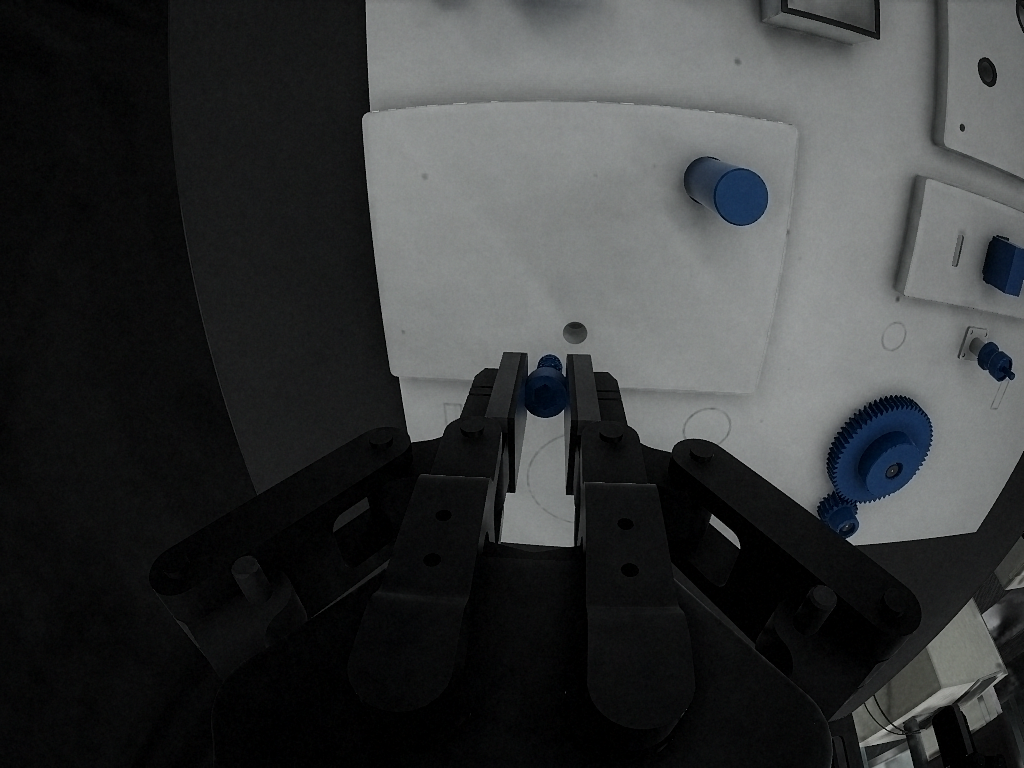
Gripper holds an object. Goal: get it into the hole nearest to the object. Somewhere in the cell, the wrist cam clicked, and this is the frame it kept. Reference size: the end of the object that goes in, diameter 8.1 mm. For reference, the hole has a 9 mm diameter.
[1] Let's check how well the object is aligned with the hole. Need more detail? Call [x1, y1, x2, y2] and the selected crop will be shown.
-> [470, 300, 610, 440]
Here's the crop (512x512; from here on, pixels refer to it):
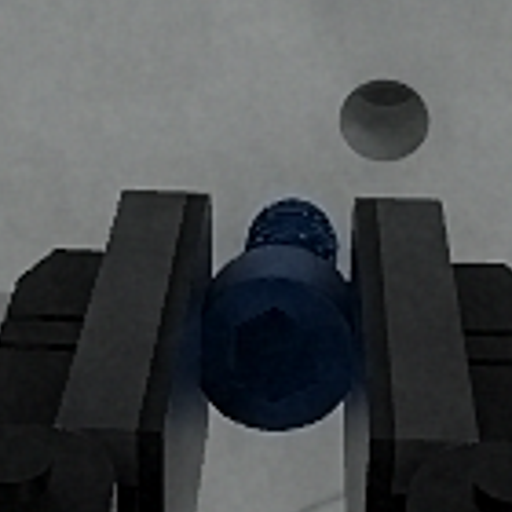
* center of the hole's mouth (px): (384, 121)
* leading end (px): (292, 242)
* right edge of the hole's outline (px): (428, 125)
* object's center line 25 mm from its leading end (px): (276, 341)
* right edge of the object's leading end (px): (338, 246)
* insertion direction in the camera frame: [0.13, -0.50, 0.85]
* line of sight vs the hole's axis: 24°

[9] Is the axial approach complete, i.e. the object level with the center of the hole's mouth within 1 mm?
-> no
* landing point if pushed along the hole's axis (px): (307, 129)
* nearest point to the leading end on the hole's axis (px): (380, 234)

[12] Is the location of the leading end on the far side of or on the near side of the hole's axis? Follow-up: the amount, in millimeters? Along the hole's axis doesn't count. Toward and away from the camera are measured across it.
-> far side, 1.6 mm

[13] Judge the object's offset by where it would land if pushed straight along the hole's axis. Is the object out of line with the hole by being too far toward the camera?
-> No

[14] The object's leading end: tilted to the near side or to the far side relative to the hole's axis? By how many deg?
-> far side, 10°

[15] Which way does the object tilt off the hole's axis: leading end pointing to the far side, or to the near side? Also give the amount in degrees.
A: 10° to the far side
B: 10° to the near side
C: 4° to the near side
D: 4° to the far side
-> A

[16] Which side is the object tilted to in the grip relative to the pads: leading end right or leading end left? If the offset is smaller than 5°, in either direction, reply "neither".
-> neither

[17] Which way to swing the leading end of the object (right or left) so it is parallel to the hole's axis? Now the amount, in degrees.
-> 0°

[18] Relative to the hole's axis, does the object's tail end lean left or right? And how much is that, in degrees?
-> 0°
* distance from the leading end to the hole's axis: 7.9 mm
